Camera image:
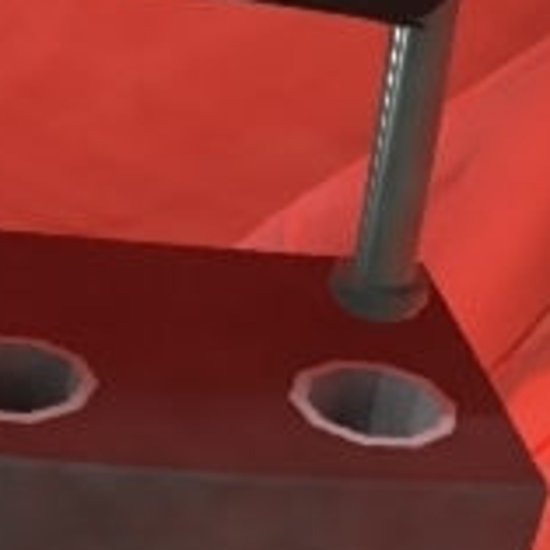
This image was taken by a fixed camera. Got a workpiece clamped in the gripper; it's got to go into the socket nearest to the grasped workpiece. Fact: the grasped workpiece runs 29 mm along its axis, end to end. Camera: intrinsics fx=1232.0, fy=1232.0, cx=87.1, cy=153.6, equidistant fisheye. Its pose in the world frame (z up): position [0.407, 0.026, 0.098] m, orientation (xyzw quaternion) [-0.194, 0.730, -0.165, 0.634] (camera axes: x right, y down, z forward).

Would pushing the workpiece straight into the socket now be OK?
Not yet. Move the workpiece 4.0 mm farther from the camera. Then push it straight in.
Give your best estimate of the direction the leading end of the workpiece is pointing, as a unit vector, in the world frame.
[0.26, 0.86, -0.44]
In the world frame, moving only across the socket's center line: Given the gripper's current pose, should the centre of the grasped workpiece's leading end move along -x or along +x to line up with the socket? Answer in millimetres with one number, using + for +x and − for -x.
3.2
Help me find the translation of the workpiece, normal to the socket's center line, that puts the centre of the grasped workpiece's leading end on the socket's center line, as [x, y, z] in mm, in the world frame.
[3.2, -1.9, -1.9]
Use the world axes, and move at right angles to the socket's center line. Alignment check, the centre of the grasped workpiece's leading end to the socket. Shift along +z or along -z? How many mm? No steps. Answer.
1.9 mm -z
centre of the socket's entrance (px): (374, 401)
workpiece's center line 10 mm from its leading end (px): (402, 157)
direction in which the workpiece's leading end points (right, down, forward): [-0.08, 0.94, 0.33]
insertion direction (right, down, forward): [-0.08, 0.95, 0.31]
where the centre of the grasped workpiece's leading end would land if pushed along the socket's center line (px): (353, 427)
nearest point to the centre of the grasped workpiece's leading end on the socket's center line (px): (396, 287)
